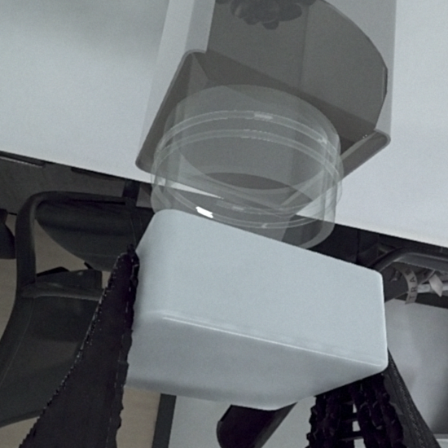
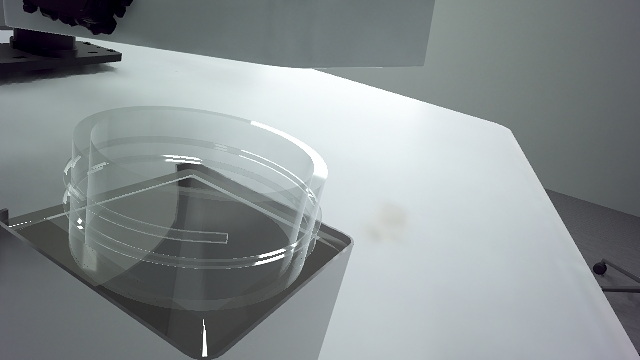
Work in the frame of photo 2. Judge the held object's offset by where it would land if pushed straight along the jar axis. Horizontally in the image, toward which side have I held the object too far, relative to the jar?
The right.
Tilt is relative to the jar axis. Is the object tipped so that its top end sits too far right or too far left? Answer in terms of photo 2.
left
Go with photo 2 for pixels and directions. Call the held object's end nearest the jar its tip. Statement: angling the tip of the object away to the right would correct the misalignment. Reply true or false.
false
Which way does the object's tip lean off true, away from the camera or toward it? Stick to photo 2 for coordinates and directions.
Toward
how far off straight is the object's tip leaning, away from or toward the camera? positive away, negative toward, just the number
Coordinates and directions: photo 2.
-6°
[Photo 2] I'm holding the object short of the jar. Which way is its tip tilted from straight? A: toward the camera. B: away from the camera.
A
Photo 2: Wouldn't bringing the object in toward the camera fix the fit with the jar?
No
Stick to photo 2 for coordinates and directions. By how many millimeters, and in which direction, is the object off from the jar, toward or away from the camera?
0.7 mm toward the camera
